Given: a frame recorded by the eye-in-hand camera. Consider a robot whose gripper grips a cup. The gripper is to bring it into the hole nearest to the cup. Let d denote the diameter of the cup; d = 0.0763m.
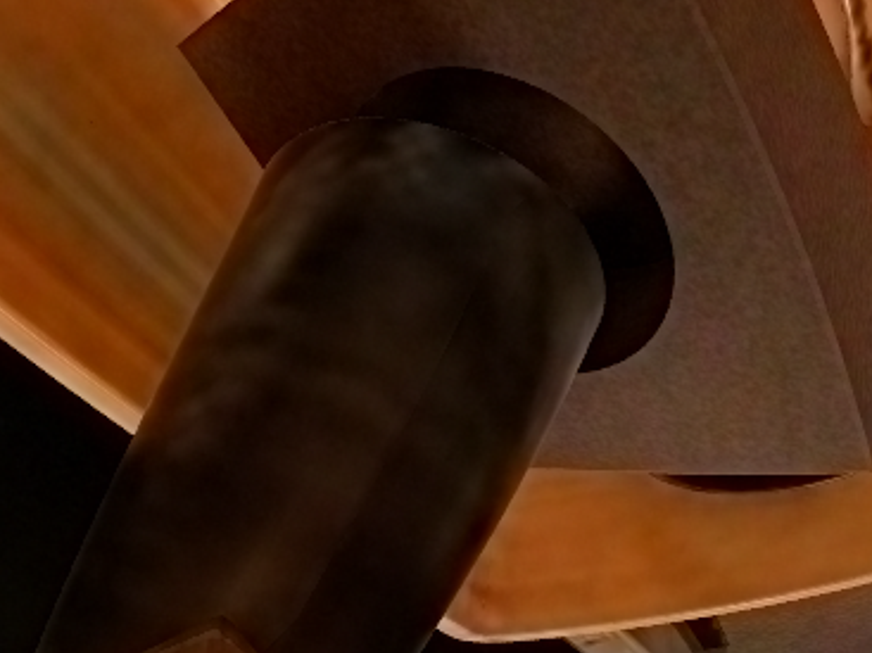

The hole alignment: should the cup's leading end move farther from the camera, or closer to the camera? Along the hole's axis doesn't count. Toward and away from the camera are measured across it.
Closer
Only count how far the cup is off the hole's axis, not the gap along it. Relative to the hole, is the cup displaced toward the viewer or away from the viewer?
Away from the viewer
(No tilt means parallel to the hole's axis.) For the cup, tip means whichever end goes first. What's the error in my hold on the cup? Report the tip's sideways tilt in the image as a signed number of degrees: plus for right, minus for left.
-13°
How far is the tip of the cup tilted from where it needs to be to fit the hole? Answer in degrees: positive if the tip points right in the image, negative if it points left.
-13°
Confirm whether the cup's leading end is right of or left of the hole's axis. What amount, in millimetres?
7.6 mm left
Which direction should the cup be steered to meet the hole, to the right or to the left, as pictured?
It should be steered to the right.
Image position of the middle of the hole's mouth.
(494, 236)
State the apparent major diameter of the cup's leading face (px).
366
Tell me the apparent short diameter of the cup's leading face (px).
231
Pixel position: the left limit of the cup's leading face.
(262, 168)
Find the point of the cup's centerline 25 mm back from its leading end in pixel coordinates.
(377, 357)
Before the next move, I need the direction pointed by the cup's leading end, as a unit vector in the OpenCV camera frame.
[0.42, -0.71, 0.56]
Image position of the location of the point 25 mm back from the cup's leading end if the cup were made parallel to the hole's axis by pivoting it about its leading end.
(352, 342)
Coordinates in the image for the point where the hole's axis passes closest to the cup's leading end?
(469, 266)
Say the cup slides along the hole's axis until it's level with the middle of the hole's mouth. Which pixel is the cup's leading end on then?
(448, 233)
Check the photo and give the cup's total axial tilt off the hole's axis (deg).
13
